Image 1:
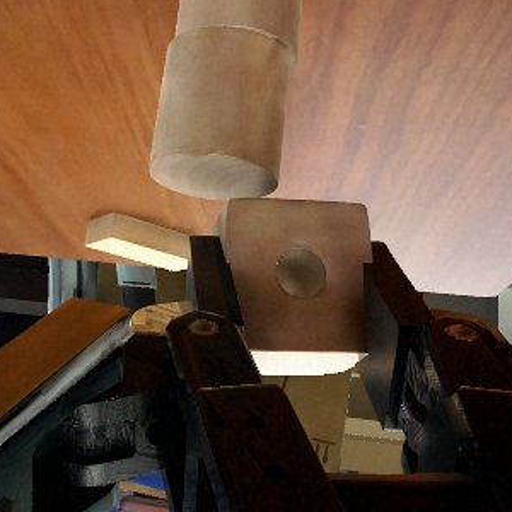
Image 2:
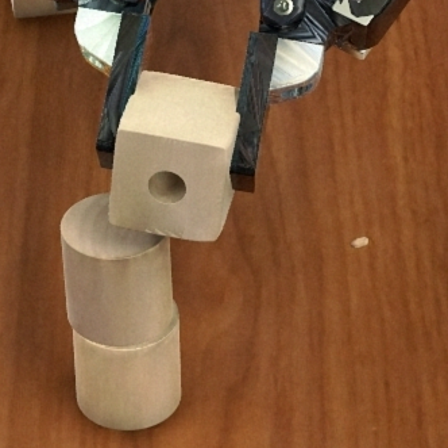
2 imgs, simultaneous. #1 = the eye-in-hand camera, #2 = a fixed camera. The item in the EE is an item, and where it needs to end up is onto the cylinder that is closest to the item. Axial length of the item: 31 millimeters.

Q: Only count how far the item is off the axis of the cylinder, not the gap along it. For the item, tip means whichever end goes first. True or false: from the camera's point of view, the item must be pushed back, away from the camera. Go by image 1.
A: False
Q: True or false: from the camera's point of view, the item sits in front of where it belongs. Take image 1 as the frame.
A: False
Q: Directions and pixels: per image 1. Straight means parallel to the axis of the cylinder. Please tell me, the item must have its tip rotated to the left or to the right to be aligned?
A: To the right.
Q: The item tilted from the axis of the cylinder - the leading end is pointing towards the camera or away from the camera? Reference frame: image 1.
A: Away
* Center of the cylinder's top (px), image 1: (213, 179)
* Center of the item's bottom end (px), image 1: (282, 221)
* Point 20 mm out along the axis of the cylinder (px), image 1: (203, 268)
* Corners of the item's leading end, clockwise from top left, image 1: (225, 195), (368, 202), (329, 244), (206, 239)
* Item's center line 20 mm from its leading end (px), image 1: (285, 313)
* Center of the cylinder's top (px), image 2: (114, 224)
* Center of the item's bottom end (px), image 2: (173, 205)
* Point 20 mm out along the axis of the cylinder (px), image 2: (111, 163)
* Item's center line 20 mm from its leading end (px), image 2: (179, 142)
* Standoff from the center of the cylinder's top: 8 mm
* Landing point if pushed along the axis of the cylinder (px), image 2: (173, 228)
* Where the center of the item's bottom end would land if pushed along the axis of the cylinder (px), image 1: (284, 188)
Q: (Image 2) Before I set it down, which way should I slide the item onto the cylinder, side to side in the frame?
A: Left
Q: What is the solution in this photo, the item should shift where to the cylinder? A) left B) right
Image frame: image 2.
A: A
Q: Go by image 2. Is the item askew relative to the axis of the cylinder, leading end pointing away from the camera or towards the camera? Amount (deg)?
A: 1° towards
